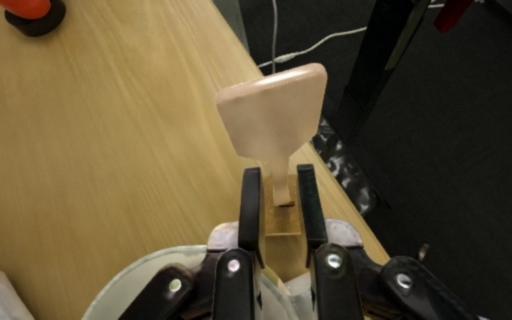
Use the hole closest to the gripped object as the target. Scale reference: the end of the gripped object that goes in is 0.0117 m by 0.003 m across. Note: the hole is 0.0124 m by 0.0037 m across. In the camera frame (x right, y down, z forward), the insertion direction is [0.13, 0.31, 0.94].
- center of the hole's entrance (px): (286, 204)
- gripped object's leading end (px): (282, 202)
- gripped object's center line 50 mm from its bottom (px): (280, 188)
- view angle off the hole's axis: 9°
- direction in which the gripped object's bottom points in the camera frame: [0.11, 0.30, 0.95]
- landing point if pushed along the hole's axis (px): (282, 202)
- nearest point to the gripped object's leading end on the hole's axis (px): (286, 203)
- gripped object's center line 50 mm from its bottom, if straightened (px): (278, 187)
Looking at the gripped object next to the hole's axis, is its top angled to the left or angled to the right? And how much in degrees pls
right, 1°
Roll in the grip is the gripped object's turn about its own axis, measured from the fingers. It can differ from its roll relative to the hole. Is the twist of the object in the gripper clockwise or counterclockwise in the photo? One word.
counterclockwise
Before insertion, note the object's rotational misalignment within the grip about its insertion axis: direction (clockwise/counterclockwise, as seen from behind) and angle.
Counterclockwise, 13°
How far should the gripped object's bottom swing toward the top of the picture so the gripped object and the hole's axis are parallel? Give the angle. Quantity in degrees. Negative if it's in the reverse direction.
0
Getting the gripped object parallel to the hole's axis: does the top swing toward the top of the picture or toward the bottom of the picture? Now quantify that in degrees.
0°
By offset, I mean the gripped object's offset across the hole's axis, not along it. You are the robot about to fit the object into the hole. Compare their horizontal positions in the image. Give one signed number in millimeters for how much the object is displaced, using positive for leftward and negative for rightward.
+3 mm
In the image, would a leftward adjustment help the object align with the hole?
No
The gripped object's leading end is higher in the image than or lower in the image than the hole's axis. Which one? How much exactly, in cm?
higher, 0.1 cm
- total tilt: 1°
